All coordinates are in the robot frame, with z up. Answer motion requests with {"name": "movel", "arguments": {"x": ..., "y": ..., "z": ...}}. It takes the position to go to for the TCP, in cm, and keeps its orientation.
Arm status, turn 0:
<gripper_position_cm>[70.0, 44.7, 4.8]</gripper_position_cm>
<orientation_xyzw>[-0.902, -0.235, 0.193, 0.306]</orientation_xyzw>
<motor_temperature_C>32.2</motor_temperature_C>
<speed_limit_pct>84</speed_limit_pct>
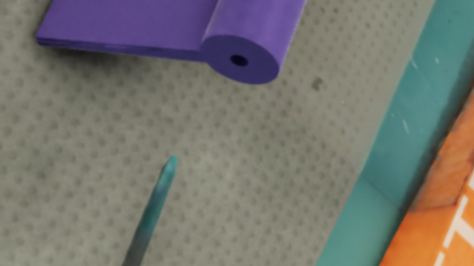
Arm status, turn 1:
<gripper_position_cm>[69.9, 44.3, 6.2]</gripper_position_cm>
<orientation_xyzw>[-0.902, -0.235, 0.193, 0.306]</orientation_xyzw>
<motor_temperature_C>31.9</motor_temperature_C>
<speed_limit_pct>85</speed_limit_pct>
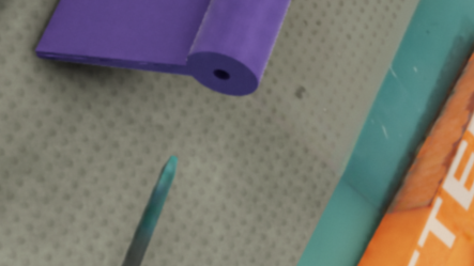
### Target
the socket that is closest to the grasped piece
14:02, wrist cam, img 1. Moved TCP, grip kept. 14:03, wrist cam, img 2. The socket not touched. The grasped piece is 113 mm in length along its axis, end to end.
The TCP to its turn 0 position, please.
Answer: {"name": "movel", "arguments": {"x": 70.0, "y": 44.7, "z": 4.8}}
